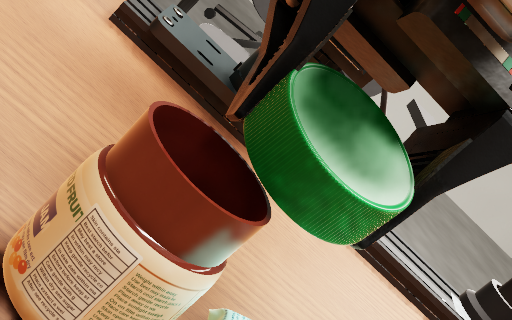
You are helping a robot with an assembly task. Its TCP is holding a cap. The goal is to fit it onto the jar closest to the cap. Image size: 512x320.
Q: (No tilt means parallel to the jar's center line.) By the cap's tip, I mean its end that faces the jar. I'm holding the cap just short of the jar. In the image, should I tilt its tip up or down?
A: Down
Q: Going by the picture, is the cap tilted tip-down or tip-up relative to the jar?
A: tip-up
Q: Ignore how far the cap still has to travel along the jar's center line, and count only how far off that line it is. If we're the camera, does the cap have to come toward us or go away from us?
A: toward us
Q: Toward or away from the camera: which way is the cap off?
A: Away from the camera
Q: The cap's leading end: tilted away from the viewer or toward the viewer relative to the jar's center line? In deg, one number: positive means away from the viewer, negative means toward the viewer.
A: 15
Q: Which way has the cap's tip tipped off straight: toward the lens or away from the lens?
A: Away from the lens, by 15°.
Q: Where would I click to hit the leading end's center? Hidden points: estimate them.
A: (309, 168)
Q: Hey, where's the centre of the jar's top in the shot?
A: (211, 161)
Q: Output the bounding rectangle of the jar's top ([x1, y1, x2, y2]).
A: [148, 100, 271, 225]
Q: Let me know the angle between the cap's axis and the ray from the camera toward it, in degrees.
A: 60
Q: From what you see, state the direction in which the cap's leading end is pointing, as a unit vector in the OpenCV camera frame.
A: [-0.65, 0.53, 0.54]
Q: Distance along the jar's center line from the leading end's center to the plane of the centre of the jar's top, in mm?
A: 15 mm
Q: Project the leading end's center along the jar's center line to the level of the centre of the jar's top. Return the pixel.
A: (282, 193)
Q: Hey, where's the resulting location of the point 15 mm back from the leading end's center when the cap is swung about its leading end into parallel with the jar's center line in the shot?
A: (337, 142)
